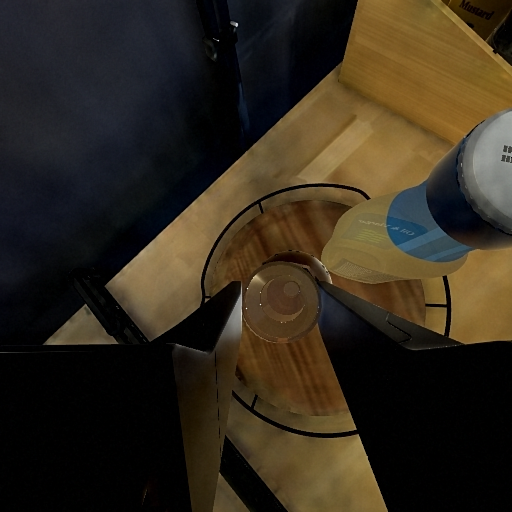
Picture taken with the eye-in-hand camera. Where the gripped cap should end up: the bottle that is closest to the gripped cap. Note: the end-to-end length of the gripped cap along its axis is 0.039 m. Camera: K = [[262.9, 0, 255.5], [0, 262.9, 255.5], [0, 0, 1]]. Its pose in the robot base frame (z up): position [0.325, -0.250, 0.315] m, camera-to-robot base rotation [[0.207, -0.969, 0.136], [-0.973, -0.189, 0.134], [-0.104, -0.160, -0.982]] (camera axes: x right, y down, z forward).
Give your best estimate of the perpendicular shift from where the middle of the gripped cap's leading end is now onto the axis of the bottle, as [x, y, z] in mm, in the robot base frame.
[10.2, -6.4, 0.0]

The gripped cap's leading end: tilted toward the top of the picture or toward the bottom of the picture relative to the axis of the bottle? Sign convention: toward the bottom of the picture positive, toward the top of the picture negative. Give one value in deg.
+8

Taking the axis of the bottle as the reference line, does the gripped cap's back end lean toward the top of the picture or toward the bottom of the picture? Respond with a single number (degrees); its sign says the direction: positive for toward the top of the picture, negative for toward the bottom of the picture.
+8

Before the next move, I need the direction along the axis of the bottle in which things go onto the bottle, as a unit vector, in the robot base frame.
[0.00, 0.00, -1.00]

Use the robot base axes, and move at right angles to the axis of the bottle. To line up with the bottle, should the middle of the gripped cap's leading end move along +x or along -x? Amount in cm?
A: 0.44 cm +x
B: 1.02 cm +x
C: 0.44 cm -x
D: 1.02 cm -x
B

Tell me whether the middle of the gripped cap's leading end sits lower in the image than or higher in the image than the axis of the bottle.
lower

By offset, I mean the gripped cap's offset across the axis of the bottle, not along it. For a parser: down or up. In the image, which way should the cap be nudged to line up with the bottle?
up

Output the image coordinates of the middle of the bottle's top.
(294,286)

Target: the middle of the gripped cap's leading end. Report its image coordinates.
(277,305)

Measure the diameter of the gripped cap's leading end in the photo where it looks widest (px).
73 px

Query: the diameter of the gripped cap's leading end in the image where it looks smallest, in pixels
71 px

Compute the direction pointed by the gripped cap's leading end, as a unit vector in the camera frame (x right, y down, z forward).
[-0.03, 0.30, 0.95]

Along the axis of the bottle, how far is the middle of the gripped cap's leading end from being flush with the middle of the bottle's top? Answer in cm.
Unclear from nearly end-on: probably 1.00 to 2.40 cm. A look from the side would help.

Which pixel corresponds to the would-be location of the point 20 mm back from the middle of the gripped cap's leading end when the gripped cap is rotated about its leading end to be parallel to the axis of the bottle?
(275,306)

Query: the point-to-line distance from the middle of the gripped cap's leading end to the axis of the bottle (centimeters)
1.20 cm

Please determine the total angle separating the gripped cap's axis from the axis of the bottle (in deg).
11 degrees
